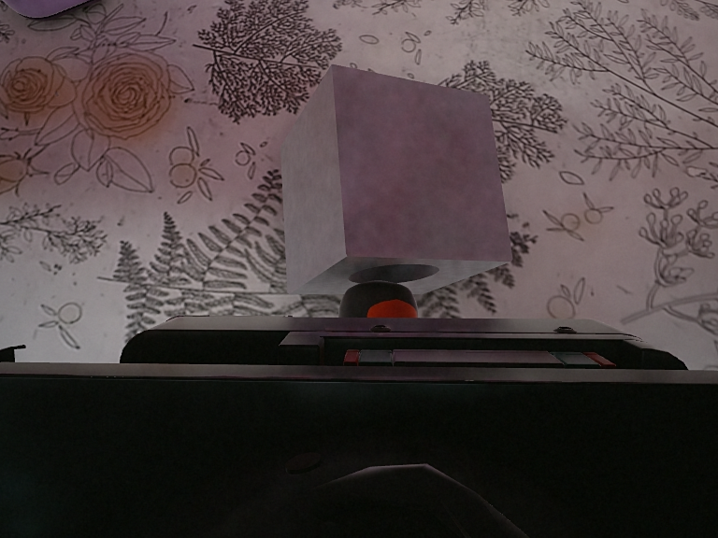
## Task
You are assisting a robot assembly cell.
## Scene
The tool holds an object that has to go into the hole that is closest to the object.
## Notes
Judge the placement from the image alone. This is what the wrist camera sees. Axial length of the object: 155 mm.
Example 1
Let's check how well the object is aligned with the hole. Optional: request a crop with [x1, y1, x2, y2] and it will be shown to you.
[230, 160, 470, 400]
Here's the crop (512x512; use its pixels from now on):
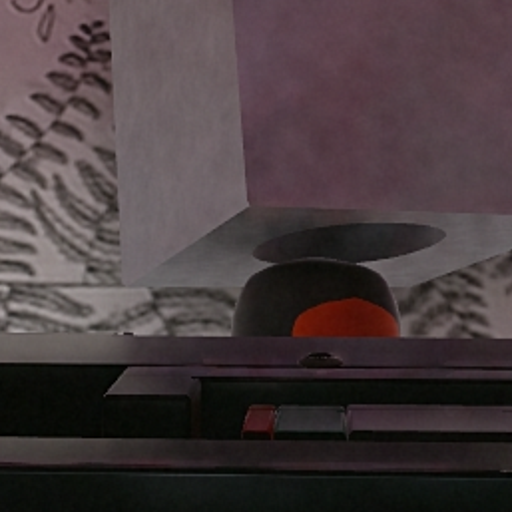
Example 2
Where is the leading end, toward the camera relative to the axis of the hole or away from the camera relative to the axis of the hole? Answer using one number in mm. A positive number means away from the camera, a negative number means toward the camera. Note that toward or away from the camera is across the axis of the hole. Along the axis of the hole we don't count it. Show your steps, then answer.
Leading end at [314, 262], hole at [348, 245]
Gap along the axis ≈ 2.5 mm
Pushed straight in, it lands at [312, 244]
Its miss has a component of 4.1 px toward the camera
Scale that way ≈ 1.51 px/mm
Offset = 4.1 / 1.51 = 2.7 mm
Answer: -2.7
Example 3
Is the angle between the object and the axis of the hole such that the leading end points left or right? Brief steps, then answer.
Leading end at [314, 262]
10 mm back along its center line: [315, 336]
If it were straight, that would be at [321, 336]
The difference has a component of 5.6 px left
At about 7.54 px/mm, that's 5.6 / 7.54 = 0.7 mm
Its back end leans asin(0.7 / 10) = 4° that way, so its leading end points right
Answer: right
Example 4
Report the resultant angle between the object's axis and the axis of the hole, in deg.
5 deg
